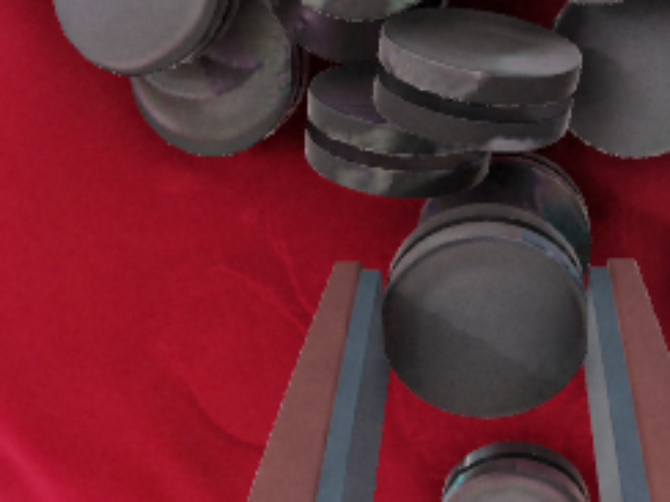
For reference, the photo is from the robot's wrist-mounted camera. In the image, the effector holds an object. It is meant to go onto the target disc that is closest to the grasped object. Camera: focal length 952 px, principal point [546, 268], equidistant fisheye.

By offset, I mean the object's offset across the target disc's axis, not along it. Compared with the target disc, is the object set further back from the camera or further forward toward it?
Further back
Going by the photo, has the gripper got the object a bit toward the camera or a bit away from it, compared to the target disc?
A bit away from the camera, 2 mm.
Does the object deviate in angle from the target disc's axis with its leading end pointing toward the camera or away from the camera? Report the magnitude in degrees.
toward, 6°
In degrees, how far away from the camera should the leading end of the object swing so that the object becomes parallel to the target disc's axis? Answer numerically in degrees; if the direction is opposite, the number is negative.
6
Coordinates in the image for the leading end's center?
[485, 293]
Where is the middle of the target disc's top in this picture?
[502, 248]
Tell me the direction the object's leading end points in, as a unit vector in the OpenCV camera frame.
[-0.06, -0.44, 0.90]
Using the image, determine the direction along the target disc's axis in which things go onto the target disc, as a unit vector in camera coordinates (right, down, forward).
[0.00, -0.33, 0.94]
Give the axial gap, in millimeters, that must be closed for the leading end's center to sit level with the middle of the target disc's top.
20 mm
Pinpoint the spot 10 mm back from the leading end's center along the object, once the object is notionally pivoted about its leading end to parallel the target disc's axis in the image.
[481, 316]
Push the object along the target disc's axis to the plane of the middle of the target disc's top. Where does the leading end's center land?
[491, 256]
